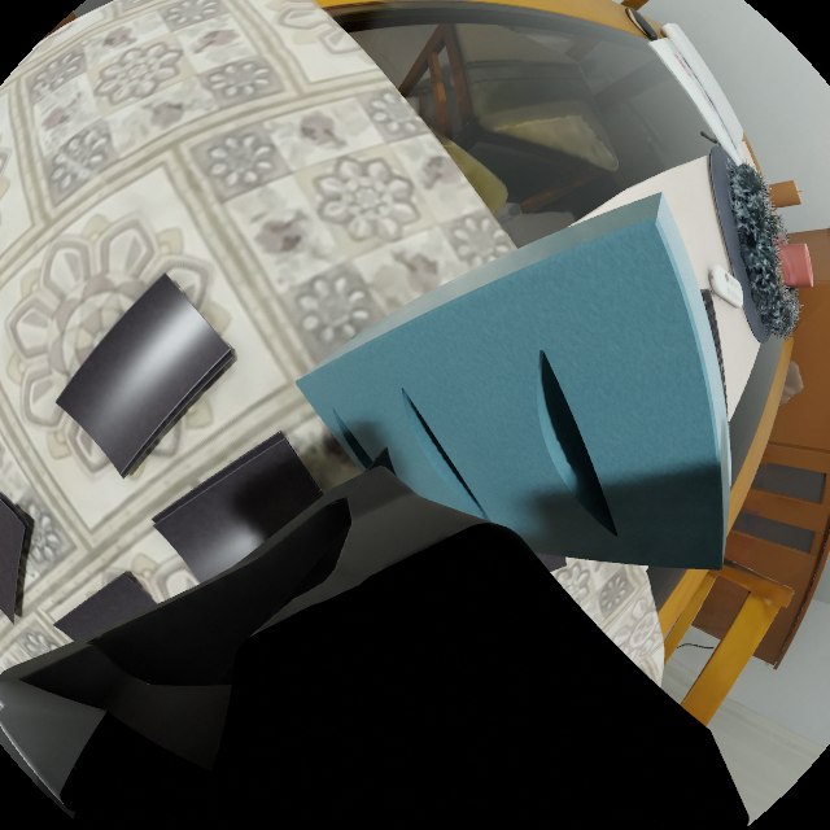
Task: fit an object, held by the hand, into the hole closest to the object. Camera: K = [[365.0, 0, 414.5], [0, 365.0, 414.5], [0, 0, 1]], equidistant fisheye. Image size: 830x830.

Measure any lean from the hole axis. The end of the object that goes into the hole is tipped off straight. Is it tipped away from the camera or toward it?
away
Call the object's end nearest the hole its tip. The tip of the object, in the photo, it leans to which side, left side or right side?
left
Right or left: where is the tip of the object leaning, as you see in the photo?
left
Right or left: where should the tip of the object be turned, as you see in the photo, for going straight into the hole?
right
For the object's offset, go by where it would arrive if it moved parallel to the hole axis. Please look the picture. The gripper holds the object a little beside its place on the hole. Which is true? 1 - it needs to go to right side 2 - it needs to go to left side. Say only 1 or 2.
2
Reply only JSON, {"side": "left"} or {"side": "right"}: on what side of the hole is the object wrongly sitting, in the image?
{"side": "right"}
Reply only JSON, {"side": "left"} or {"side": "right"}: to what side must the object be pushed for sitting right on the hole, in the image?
{"side": "left"}
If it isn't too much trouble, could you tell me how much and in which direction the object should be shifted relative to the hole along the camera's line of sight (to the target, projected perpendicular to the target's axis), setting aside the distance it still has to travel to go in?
5.6 mm toward the camera
